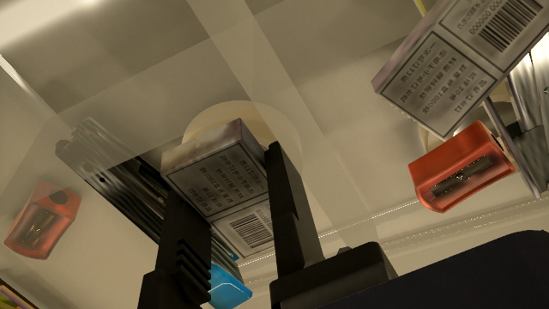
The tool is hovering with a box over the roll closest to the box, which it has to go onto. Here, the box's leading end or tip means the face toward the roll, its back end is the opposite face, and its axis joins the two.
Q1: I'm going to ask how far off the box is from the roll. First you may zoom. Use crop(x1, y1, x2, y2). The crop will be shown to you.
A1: crop(120, 0, 390, 270)
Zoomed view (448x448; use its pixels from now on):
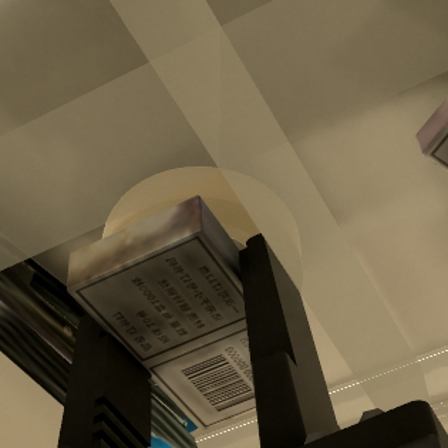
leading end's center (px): [199, 304]
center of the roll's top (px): [200, 281]
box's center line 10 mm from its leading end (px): [201, 340]
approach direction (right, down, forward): [-0.03, -0.63, 0.77]
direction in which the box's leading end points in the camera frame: [-0.09, -0.68, 0.73]
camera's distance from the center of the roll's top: 21.6 cm
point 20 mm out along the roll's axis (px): [199, 343]
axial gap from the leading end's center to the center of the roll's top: 19.0 mm

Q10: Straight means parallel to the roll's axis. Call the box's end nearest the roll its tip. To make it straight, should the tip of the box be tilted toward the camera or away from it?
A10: The tip should be tilted 3° away from the camera.

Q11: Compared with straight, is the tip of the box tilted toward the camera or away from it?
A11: The tip is tilted 3° toward the camera.

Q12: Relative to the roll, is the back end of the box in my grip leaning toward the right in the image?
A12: Yes

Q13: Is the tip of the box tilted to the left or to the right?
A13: The tip is tilted to the left.

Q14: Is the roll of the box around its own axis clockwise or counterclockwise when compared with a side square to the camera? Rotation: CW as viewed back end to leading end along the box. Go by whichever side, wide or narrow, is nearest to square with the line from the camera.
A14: counterclockwise

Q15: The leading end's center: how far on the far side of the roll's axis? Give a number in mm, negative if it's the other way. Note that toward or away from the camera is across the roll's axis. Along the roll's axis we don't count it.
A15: -10.2

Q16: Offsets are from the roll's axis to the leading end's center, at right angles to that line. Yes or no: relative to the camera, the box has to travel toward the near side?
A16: No
